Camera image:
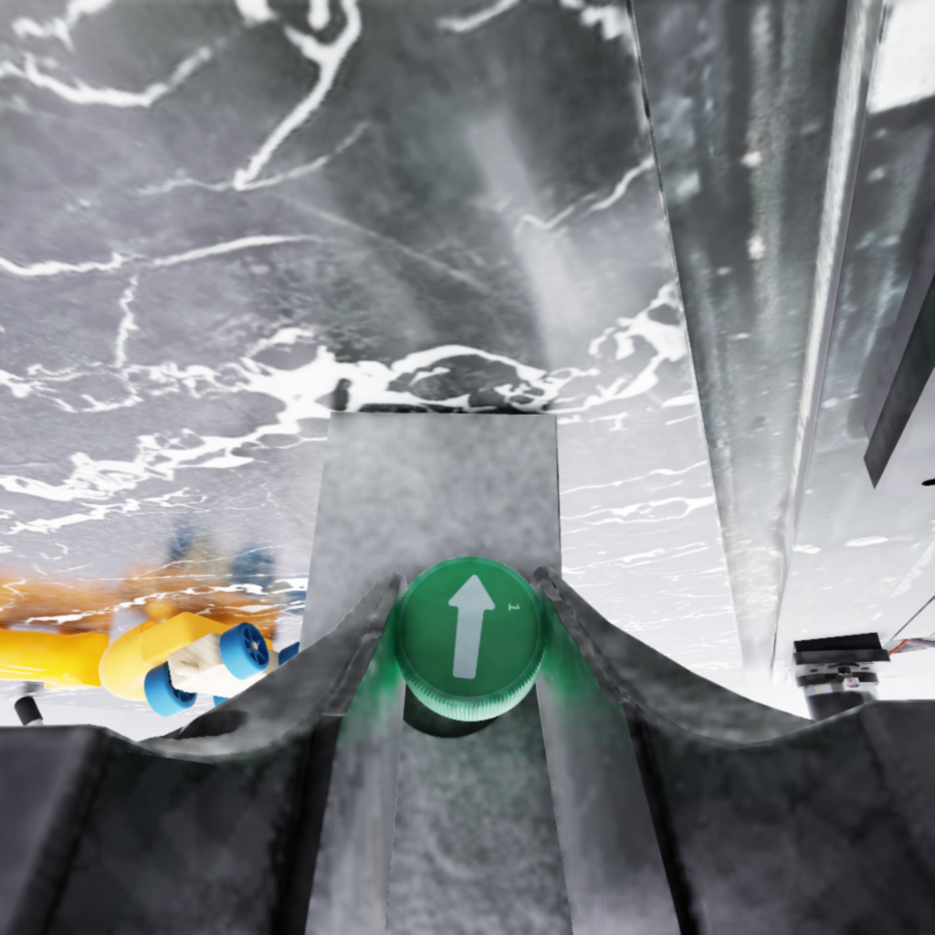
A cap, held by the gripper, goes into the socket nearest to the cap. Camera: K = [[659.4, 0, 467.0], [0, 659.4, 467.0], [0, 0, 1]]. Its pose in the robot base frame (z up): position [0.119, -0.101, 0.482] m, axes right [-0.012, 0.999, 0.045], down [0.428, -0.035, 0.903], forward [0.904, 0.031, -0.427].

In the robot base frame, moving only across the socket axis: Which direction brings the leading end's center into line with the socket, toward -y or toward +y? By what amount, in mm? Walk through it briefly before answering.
Move to the right ≈ -5.1 mm, along [-0.03, 1.00, 0.05]
Move toward the bottom of the picture ≈ 0.5 mm, along [0.00, -0.05, 1.00]
y: -5.1 × 1.0 + 0.5 × -0.05 = -5.1 mm
So: 5.1 mm -y
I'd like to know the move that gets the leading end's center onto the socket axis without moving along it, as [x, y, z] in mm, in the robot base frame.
[0.1, -5.1, 0.3]
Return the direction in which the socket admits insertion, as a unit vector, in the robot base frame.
[1.00, 0.03, 0.00]
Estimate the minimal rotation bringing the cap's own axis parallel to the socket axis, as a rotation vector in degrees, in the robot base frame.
[0, 5, 0]
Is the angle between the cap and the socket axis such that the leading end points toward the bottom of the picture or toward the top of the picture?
Down
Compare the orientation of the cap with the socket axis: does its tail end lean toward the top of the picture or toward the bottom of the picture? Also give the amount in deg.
5° up
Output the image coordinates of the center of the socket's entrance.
(449, 662)
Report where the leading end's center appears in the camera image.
(470, 644)
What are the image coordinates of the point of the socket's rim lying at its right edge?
(519, 662)
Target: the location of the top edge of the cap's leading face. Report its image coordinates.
(470, 576)
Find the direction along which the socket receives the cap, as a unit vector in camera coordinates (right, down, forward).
[0.02, 0.43, 0.90]
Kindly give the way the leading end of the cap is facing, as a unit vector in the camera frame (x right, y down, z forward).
[0.02, 0.51, 0.86]
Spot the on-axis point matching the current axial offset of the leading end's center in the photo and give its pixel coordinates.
(445, 647)
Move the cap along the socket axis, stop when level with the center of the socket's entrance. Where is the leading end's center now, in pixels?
(471, 660)
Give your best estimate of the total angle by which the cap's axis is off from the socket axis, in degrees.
5
